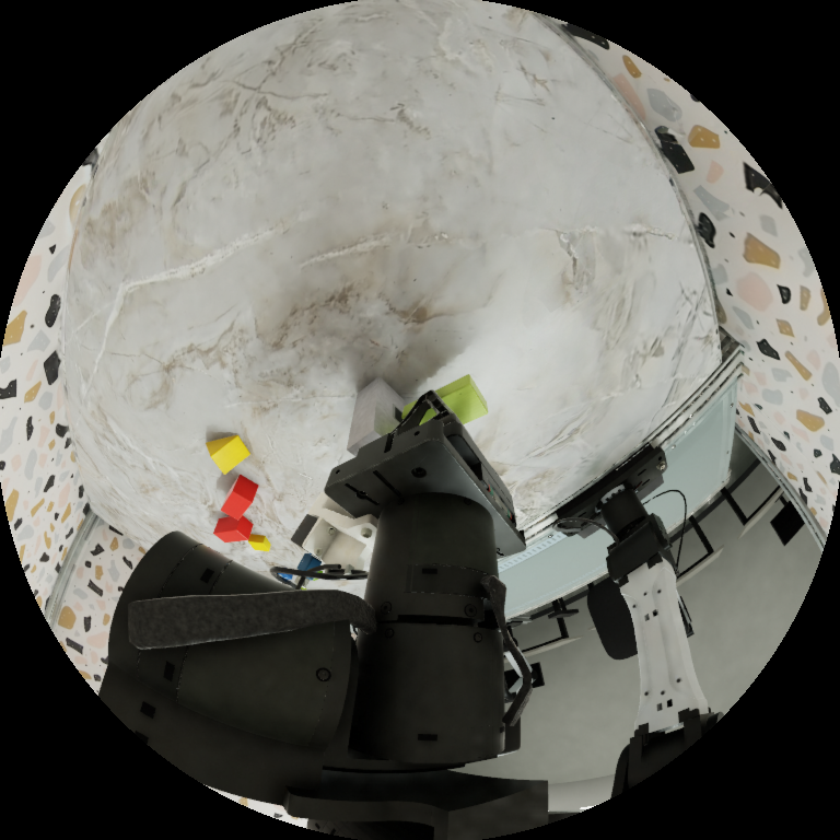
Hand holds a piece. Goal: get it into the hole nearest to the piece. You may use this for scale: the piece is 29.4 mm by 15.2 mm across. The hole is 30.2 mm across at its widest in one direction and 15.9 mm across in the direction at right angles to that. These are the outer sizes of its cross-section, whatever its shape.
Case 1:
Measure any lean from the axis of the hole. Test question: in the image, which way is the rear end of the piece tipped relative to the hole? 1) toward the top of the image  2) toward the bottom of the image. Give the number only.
2

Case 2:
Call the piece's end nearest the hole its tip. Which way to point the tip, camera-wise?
Toward the camera.

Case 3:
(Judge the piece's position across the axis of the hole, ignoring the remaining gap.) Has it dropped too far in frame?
Yes

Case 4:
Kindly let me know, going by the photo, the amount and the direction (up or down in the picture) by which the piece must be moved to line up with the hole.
Up, 3 mm

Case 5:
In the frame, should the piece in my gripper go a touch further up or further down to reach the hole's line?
up
